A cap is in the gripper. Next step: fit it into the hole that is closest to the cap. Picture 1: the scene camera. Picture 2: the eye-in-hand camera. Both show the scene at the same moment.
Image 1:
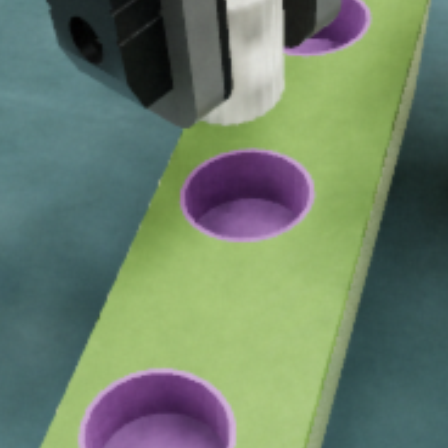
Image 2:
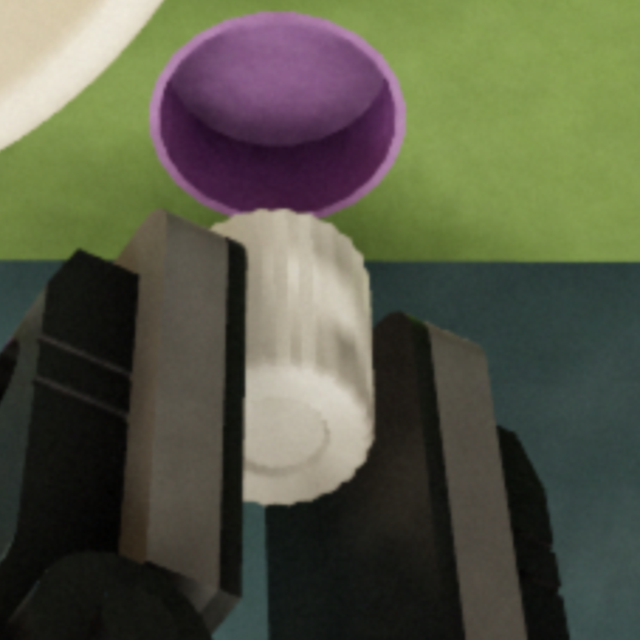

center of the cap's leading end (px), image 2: [272, 282]
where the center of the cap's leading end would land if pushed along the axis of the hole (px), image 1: [234, 190]
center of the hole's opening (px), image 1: [246, 193]
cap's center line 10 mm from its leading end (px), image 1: [228, 31]
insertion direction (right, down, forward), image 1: [0.16, 0.55, 0.82]
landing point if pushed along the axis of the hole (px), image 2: [273, 141]
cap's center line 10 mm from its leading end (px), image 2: [275, 366]
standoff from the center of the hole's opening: 19.4 mm
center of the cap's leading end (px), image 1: [231, 92]
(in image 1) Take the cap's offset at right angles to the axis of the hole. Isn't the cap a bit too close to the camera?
No
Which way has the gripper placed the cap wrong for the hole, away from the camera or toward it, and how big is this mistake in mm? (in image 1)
Away from the camera, 0.9 mm.
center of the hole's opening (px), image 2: [277, 121]
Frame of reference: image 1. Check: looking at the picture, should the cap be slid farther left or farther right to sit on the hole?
Farther right
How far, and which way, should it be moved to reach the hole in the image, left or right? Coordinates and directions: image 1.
2.0 mm right
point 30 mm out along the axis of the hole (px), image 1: [243, 29]
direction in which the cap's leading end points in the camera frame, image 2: [0.00, -0.55, 0.84]
